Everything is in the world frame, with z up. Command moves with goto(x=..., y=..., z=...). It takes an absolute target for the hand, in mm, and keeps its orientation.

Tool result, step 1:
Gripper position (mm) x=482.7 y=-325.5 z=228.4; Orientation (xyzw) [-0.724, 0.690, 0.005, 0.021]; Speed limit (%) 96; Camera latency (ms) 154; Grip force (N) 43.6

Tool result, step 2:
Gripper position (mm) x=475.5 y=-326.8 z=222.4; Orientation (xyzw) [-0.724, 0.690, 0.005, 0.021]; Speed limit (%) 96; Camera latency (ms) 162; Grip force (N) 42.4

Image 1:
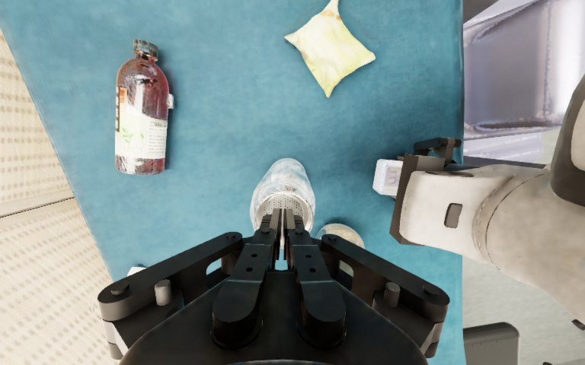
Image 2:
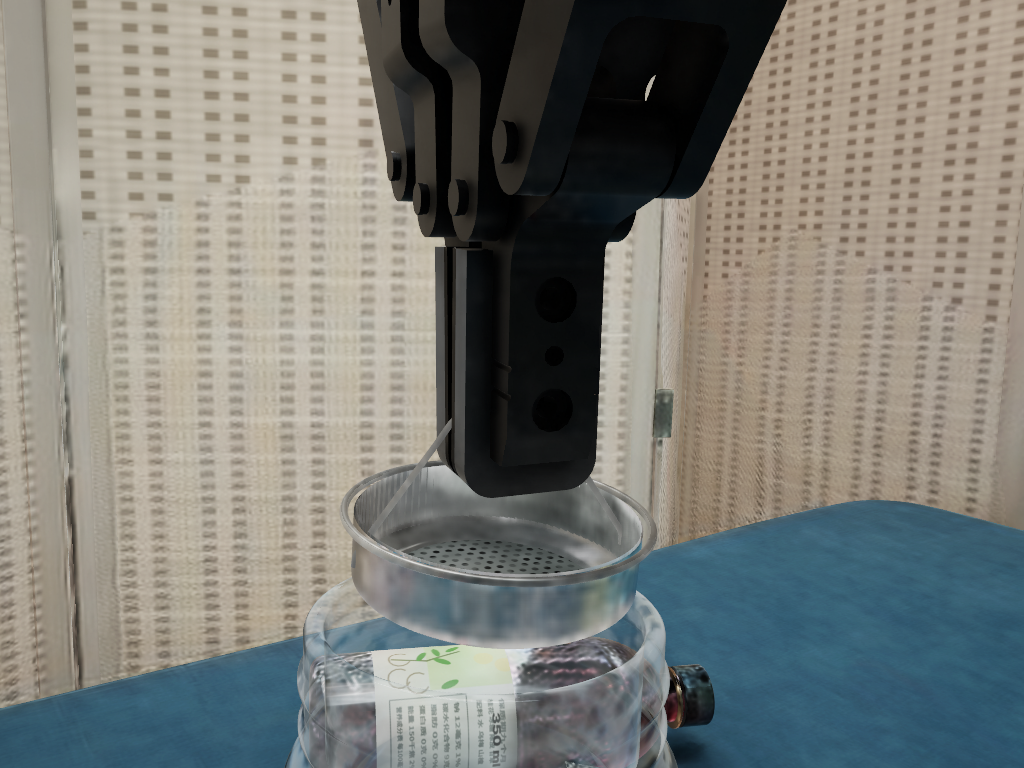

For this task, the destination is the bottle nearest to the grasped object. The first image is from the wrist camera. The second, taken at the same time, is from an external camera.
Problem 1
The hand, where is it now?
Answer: x=475.5 y=-326.8 z=222.4
